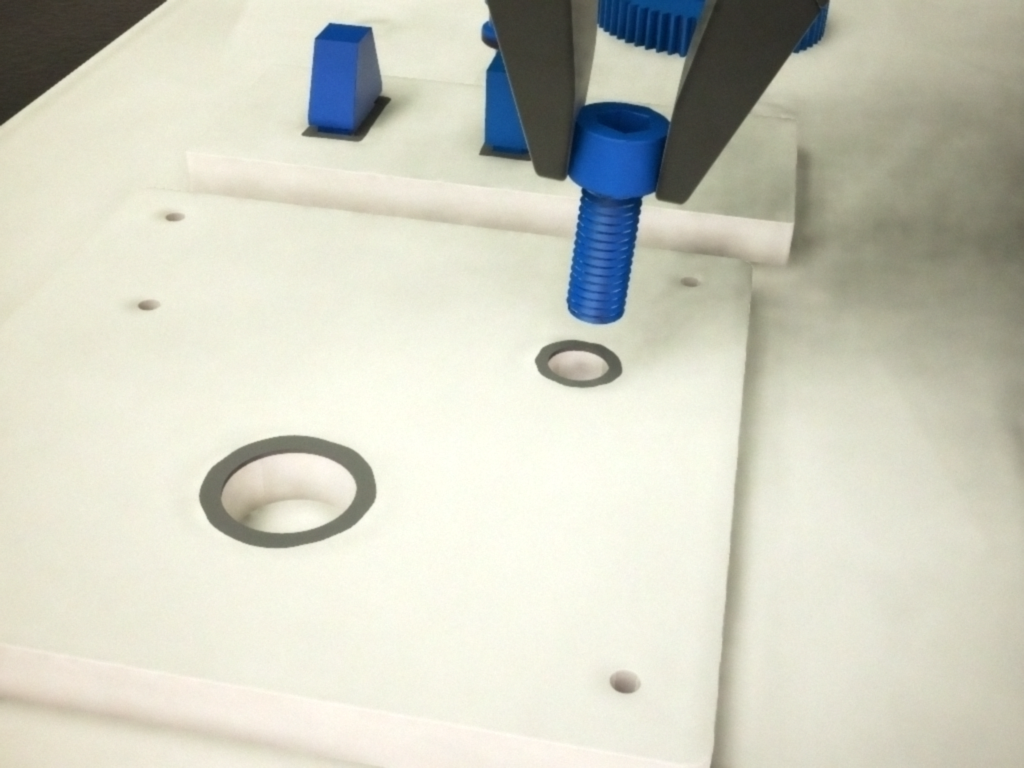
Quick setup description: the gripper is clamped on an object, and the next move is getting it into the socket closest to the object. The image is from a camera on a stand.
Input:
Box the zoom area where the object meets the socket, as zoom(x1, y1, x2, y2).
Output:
zoom(440, 140, 870, 570)
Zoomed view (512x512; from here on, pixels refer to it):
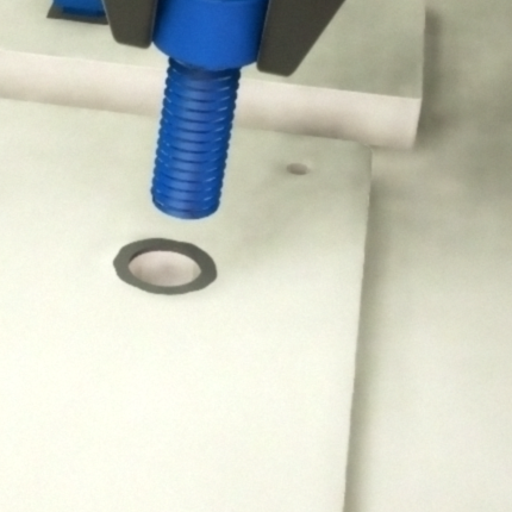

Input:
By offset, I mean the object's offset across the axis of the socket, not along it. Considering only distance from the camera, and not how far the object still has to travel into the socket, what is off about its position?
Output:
It is too close to the camera

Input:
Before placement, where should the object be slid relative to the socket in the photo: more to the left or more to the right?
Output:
It should be slid more to the left.

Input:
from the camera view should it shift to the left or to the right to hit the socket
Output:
to the left

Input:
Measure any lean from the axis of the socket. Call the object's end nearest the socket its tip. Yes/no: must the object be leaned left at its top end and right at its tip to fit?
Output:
yes
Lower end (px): x=184, y=201
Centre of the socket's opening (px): x=164, y=265
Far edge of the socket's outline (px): x=166, y=246
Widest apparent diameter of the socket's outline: 72 px
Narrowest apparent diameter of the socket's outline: 40 px
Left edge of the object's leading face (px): x=149, y=196
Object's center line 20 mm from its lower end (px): x=207, y=44
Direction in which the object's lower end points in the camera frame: [-0.09, 0.82, 0.56]

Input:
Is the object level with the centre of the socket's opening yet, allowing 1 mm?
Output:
No
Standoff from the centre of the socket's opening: 13.0 mm
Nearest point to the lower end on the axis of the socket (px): x=171, y=175
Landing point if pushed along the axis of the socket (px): x=176, y=292
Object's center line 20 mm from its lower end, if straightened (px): x=197, y=44
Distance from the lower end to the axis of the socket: 6.0 mm
